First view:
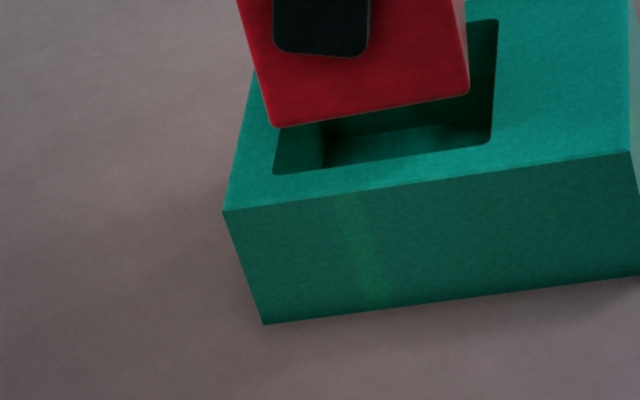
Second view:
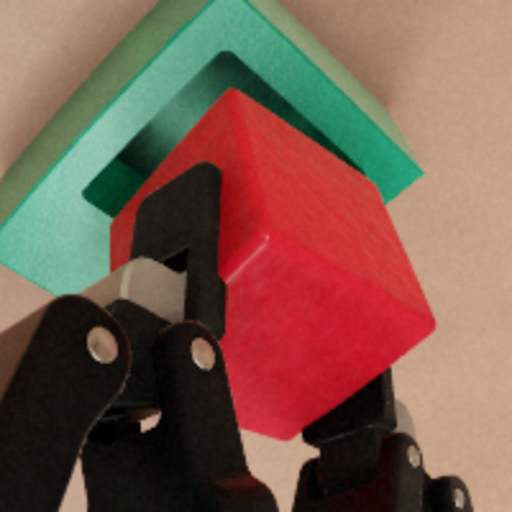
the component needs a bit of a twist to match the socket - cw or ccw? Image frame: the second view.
cw
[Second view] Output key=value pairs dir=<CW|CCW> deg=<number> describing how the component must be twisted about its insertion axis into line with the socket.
dir=CW deg=6
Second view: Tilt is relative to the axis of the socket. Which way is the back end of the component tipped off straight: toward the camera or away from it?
The back end is tipped away from the camera.
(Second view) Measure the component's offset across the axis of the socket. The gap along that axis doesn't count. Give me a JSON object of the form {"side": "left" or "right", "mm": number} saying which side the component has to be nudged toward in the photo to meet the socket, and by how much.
{"side": "left", "mm": 3.4}
